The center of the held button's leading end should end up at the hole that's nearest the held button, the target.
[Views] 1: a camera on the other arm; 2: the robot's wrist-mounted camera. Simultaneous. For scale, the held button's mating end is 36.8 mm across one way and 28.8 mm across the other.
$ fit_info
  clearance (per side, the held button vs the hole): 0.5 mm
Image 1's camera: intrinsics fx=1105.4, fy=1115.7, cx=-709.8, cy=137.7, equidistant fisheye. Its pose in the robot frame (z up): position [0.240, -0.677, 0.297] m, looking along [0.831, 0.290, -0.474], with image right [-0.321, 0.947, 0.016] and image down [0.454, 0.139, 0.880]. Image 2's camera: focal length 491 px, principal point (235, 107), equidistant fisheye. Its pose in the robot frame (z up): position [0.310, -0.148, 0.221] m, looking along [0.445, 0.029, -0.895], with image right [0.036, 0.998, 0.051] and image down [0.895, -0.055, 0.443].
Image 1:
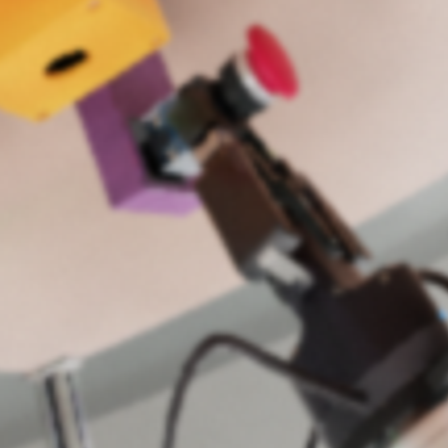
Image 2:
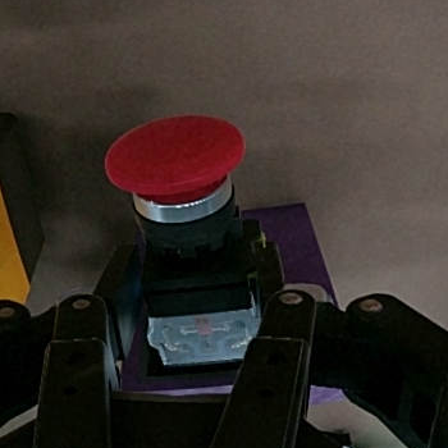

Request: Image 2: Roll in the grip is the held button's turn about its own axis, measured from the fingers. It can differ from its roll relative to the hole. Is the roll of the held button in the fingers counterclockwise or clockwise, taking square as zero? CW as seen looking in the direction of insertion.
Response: counterclockwise
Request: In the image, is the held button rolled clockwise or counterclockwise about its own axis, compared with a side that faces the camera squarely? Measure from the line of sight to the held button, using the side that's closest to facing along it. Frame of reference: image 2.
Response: clockwise
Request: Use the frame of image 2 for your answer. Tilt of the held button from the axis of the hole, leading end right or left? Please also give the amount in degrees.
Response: right, 1°
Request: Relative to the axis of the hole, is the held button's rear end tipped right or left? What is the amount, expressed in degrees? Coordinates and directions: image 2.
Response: left, 1°
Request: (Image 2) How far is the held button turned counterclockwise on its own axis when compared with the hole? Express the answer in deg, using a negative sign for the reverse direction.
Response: -1
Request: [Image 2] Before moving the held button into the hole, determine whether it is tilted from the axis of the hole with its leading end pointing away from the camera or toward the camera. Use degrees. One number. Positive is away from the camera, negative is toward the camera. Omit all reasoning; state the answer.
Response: -5
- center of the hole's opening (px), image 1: (157, 151)
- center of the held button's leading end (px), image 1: (164, 150)
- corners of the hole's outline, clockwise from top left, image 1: (129, 120), (164, 127), (184, 182), (150, 177)
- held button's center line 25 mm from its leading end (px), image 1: (200, 122)
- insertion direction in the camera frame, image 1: [-0.28, 0.46, 0.84]
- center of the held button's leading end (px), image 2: (211, 335)
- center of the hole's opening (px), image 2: (199, 339)
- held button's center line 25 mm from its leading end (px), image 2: (201, 285)
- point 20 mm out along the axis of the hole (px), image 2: (191, 304)
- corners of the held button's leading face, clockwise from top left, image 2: (169, 311), (252, 303), (260, 361), (165, 369)
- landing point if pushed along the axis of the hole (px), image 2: (212, 338)
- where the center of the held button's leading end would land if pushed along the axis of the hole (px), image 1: (162, 152)
